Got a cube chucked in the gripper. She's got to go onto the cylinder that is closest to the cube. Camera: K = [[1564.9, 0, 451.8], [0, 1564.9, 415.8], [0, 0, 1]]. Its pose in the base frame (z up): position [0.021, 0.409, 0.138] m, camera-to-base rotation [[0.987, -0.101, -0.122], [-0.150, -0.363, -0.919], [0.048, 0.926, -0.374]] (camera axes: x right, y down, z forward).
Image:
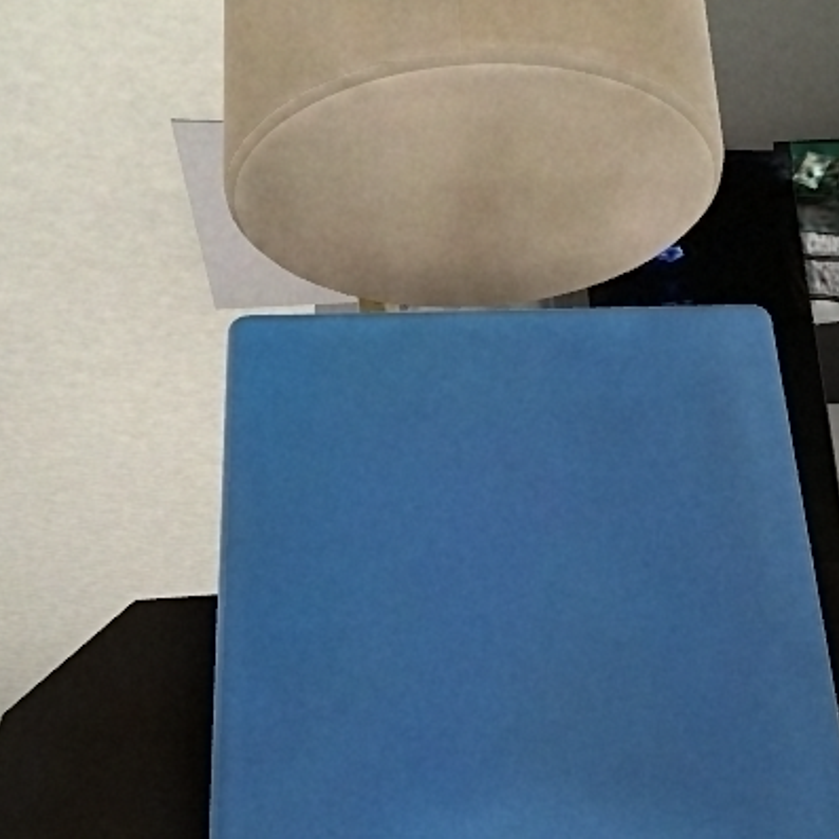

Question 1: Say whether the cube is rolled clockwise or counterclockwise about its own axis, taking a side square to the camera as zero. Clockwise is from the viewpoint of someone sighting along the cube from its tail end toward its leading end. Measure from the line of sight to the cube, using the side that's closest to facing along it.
Clockwise
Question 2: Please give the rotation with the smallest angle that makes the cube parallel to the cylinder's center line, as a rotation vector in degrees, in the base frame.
[8, -1, 0]
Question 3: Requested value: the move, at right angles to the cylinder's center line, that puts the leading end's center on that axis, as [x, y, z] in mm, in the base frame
[0.2, 1.7, 0.0]
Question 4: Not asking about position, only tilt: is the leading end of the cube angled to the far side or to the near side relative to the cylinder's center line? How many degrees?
Far side, 8 degrees
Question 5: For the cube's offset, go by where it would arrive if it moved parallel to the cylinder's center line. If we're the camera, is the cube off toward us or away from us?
away from us
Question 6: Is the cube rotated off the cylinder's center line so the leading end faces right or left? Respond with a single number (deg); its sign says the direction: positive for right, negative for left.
0
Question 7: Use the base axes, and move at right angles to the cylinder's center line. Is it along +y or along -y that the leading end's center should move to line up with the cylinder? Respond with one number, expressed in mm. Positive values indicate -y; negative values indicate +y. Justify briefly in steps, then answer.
Move right ≈ 0.0 mm, along [0.99, -0.11, 0.00]
Move to the far side ≈ -1.8 mm, along [-0.11, -0.99, 0.00]
y: 0.0 × -0.11 + -1.8 × -0.99 = 1.8 mm
=> -1.8
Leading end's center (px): [488, 443]
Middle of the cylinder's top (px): [474, 205]
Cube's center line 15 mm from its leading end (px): [503, 694]
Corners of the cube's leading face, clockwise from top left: [225, 309], [773, 297], [685, 543], [269, 555]
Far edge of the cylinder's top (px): [481, 313]
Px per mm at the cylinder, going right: 16.8
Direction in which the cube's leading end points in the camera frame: [-0.04, -0.87, 0.50]
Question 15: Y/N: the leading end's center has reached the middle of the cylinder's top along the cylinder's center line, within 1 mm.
No
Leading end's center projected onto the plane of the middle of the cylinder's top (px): [475, 219]
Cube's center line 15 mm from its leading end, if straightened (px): [504, 705]
